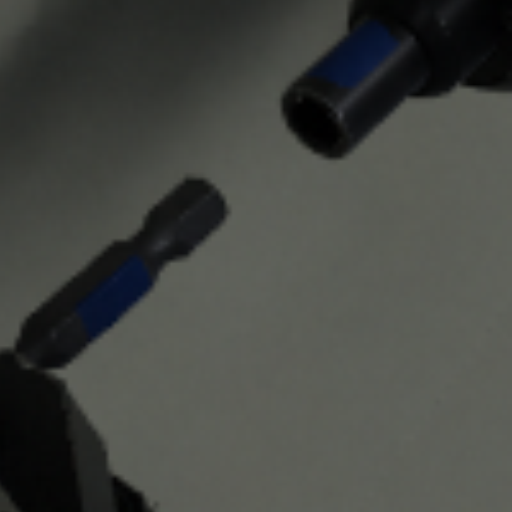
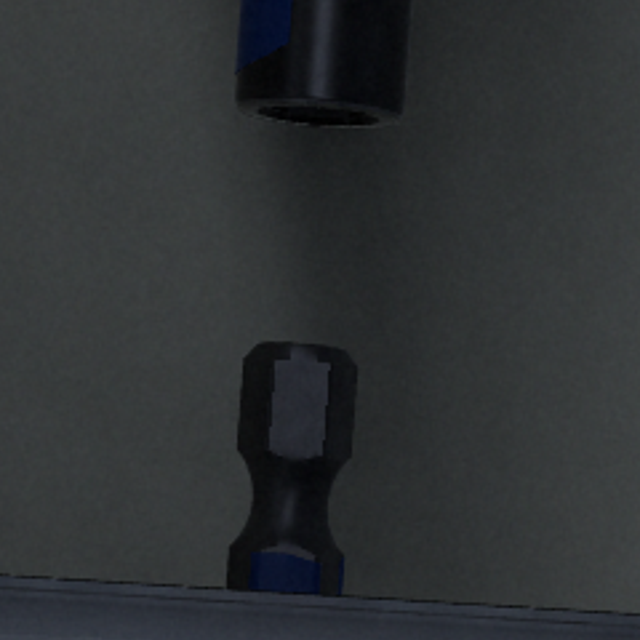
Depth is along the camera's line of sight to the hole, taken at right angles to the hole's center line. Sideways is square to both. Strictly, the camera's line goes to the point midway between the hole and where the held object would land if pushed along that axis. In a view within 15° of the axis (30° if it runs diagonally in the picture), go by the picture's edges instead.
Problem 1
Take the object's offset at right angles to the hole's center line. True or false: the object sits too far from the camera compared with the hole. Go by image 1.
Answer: True
